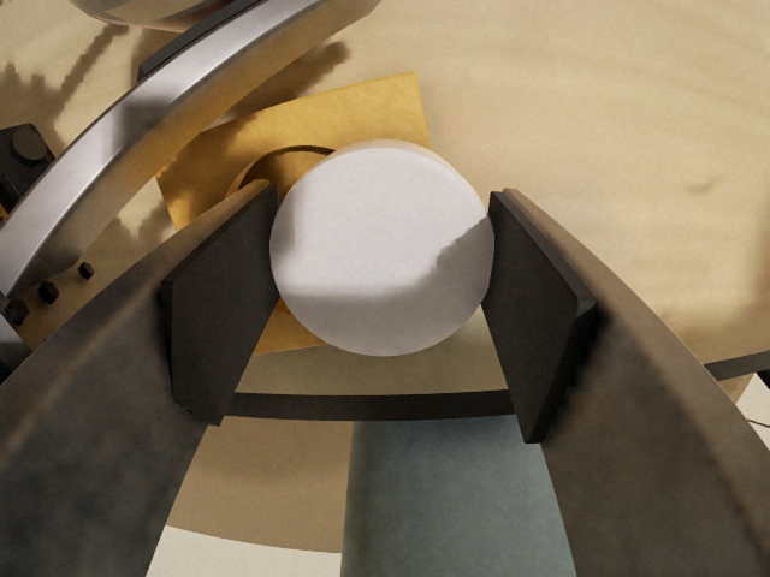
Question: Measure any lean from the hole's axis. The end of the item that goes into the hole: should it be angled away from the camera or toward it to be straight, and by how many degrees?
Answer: Toward the camera, 4°

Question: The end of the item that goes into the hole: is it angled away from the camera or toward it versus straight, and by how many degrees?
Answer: Away from the camera, 4°

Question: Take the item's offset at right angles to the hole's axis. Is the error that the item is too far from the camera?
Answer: No

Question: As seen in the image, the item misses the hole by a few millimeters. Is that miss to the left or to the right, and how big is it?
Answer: To the right, 20.0 mm

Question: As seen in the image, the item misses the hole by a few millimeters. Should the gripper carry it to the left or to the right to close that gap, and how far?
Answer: To the left, 20.0 mm
